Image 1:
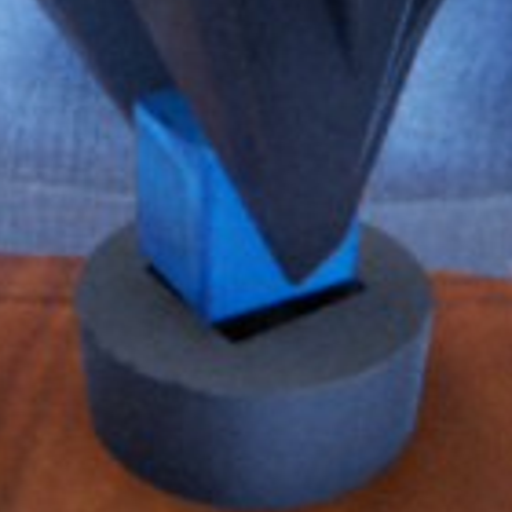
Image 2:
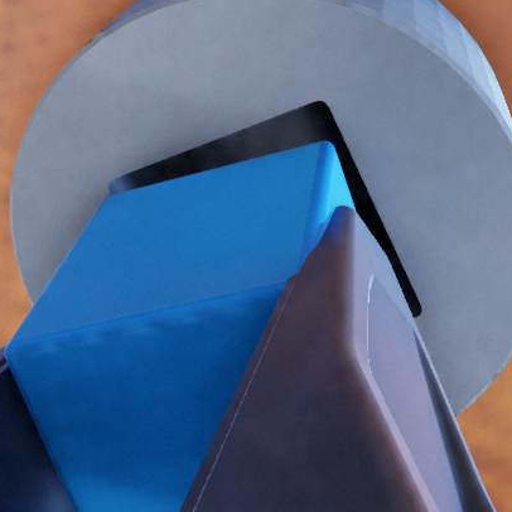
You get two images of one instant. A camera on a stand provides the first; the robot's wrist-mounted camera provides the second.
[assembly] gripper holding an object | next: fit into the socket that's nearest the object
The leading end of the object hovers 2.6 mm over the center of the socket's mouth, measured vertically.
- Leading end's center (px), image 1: [241, 263]
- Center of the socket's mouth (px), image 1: [254, 277]
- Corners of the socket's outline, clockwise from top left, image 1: [141, 266], [271, 223], [370, 287], [233, 345]
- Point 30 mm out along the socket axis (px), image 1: [259, 121]
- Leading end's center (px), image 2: [254, 275]
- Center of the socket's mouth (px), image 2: [263, 248]
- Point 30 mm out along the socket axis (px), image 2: [218, 423]
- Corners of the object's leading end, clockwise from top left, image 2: [102, 194], [332, 135], [406, 356], [186, 399]
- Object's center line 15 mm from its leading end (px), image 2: [233, 355]
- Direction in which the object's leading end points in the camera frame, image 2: [0.15, -0.28, 0.95]
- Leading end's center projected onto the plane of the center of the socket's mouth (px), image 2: [257, 264]
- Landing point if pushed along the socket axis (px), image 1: [241, 275]
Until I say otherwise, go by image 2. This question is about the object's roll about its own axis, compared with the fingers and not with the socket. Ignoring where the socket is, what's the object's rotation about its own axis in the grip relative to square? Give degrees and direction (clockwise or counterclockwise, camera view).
5° clockwise
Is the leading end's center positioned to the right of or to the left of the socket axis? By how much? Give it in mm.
0.3 mm left
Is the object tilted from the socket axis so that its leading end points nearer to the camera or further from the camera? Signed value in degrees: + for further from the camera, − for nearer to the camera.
0
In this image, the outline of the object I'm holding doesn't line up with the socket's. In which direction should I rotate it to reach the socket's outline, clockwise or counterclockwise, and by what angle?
Counterclockwise, 6°.
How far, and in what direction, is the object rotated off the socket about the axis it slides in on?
6 degrees clockwise
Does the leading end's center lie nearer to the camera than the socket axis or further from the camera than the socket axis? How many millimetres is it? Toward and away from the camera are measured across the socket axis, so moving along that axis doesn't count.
2.3 mm further
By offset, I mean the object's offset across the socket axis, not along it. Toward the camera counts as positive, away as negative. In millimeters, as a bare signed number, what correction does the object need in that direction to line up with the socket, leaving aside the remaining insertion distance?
2.3
